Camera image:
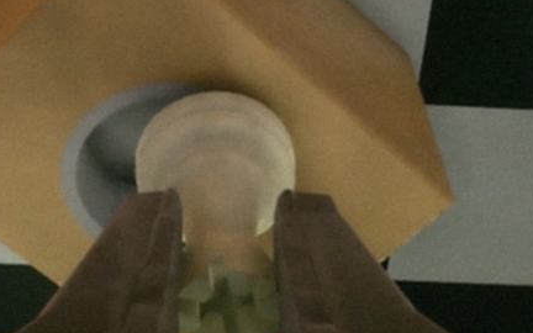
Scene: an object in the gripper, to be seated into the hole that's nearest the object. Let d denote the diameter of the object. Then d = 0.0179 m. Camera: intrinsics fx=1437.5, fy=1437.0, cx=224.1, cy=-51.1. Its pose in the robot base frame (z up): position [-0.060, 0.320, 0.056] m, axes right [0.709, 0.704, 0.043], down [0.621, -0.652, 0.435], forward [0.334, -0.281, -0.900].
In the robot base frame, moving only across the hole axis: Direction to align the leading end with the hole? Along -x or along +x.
-x
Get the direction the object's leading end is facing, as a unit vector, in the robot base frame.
[0.00, -0.01, -1.00]
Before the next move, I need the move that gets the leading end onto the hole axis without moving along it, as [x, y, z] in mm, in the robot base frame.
[-1.0, -6.6, 0.0]
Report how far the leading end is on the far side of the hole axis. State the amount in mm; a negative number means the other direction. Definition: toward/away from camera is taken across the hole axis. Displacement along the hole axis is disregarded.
-3.9
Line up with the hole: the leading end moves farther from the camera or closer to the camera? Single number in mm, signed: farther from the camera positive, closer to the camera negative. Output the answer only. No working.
3.9
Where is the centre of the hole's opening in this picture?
[167, 175]
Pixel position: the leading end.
[214, 157]
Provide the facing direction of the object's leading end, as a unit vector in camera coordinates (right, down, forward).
[-0.05, -0.43, 0.90]
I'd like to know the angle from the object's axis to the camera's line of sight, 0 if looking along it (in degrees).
34°
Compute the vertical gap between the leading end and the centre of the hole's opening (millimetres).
2.5 mm
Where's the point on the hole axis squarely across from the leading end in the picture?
[167, 187]
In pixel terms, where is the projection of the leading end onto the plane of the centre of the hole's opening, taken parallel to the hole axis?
[213, 145]
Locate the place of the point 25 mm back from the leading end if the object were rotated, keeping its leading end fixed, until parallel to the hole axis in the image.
[224, 301]
